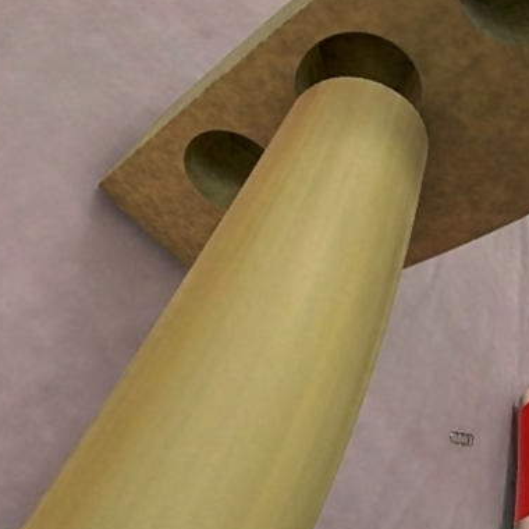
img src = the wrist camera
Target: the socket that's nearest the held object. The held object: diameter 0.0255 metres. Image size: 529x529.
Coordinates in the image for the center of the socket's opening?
[357, 92]
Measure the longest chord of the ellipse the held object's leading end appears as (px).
141 px
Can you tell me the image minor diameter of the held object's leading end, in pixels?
108 px
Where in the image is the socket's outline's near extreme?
[370, 33]
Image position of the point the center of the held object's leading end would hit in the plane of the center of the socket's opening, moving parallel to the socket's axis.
[366, 98]
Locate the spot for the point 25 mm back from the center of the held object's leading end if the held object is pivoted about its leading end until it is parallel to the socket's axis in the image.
[332, 237]
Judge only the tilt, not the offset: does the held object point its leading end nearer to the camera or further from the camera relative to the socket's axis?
Nearer
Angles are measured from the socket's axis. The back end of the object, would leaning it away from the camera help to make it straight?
No
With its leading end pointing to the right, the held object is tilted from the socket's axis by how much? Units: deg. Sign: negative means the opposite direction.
5
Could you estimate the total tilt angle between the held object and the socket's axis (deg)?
8°
